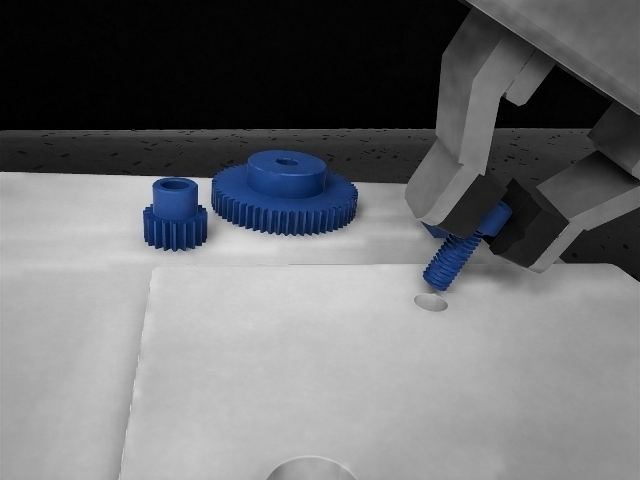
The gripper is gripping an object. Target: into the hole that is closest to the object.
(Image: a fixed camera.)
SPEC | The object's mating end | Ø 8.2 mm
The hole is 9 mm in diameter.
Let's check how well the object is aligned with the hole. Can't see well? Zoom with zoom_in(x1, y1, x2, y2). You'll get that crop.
zoom_in(370, 200, 500, 330)
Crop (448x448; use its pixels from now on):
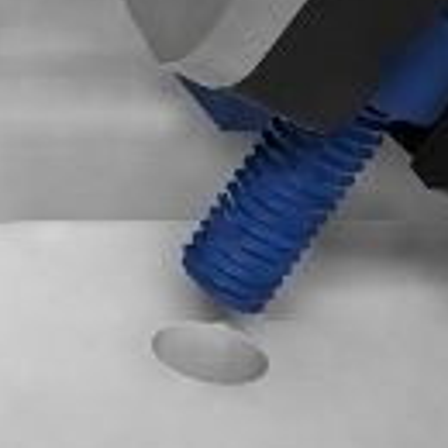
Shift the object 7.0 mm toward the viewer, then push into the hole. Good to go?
Not yet. Tilt the object's rear end 21 deg to the left and 7 deg toward the viewer, pivoting on its leading end. Then make that move, and slide it straight in.
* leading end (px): (220, 282)
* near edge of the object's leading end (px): (219, 301)
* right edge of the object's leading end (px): (264, 309)
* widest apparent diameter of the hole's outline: 115 px
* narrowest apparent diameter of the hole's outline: 56 px
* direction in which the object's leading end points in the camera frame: [-0.47, 0.81, 0.37]
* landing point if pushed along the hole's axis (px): (215, 310)
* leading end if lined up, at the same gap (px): (216, 322)
